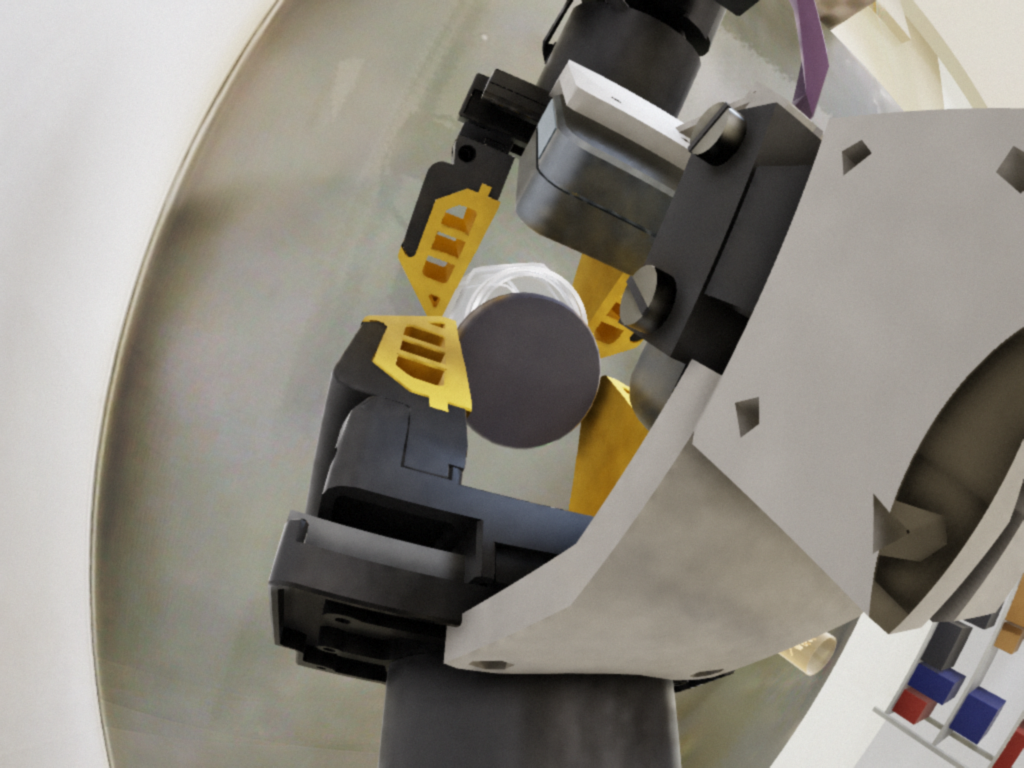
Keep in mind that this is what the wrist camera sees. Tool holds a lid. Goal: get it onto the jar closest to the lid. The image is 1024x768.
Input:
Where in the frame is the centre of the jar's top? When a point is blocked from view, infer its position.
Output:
(531, 327)
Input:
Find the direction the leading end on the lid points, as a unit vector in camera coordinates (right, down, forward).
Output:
[-0.23, -0.17, 0.96]
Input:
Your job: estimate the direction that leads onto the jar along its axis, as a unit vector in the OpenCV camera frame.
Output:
[-0.27, -0.10, 0.96]
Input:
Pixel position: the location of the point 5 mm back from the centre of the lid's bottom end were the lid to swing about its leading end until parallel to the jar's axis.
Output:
(526, 370)
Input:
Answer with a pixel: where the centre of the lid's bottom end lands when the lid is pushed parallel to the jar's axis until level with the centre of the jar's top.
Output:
(513, 367)
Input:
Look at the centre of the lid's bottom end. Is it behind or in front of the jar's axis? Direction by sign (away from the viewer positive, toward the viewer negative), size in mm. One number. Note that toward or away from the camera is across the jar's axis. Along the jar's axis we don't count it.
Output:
-5.0
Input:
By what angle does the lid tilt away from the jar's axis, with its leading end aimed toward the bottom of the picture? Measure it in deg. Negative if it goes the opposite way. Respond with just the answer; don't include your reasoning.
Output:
-4
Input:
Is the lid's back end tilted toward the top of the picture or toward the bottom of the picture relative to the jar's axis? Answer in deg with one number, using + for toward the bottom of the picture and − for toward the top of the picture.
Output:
4
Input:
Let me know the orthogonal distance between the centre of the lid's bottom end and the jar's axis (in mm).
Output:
15.2 mm
